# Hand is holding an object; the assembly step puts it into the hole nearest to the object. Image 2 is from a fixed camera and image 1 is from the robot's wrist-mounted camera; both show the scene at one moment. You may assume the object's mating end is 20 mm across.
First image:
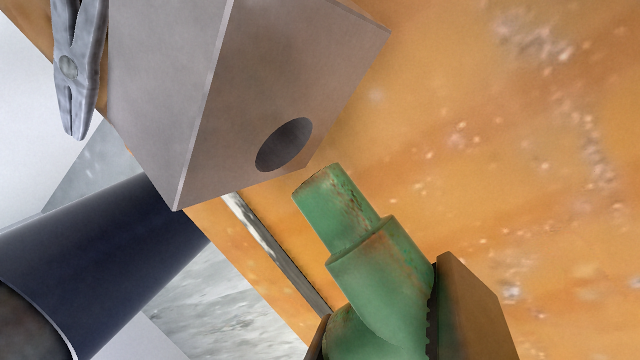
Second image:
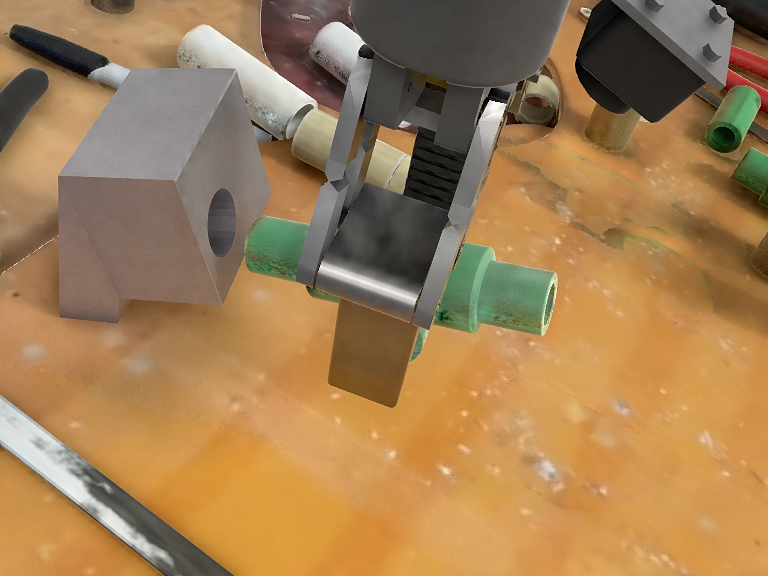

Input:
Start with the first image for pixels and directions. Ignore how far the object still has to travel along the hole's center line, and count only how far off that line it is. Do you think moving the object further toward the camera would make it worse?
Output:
No
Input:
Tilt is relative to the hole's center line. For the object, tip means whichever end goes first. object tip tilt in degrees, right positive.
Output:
6.5
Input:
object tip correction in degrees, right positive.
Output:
-6.5
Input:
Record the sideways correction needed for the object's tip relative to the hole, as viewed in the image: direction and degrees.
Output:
Left, 6.5°
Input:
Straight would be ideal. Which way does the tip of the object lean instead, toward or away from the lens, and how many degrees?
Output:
Toward the lens, 6.3°
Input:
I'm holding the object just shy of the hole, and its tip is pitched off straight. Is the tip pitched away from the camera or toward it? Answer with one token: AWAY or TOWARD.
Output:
TOWARD
